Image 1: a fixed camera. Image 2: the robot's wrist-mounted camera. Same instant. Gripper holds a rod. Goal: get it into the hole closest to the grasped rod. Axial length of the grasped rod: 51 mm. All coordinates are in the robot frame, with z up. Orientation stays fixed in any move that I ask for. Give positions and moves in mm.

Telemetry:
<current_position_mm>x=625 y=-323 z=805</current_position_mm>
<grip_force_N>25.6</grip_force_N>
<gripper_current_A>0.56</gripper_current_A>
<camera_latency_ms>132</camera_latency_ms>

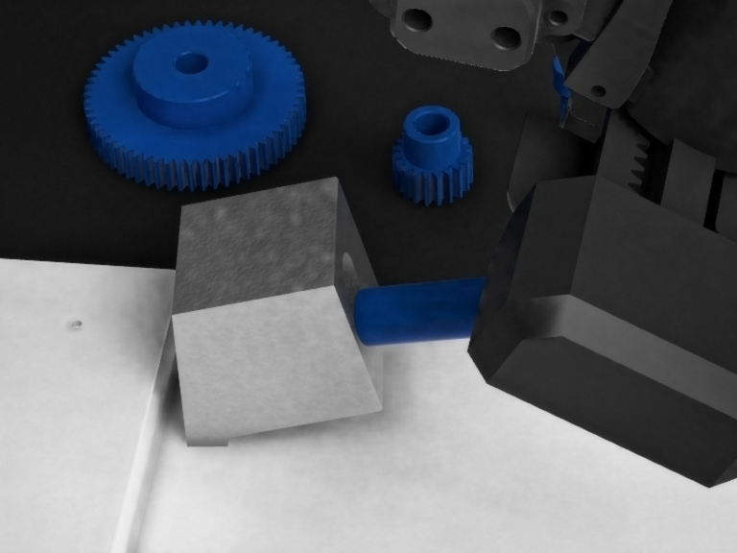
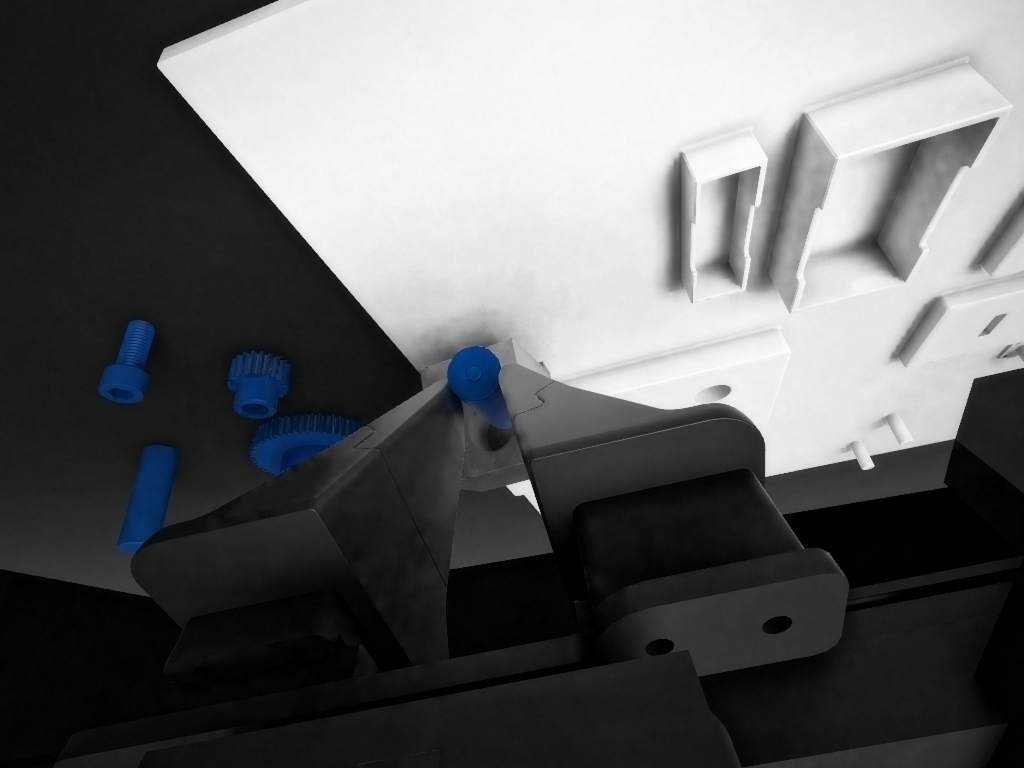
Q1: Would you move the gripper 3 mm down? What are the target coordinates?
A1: x=625 y=-323 z=802
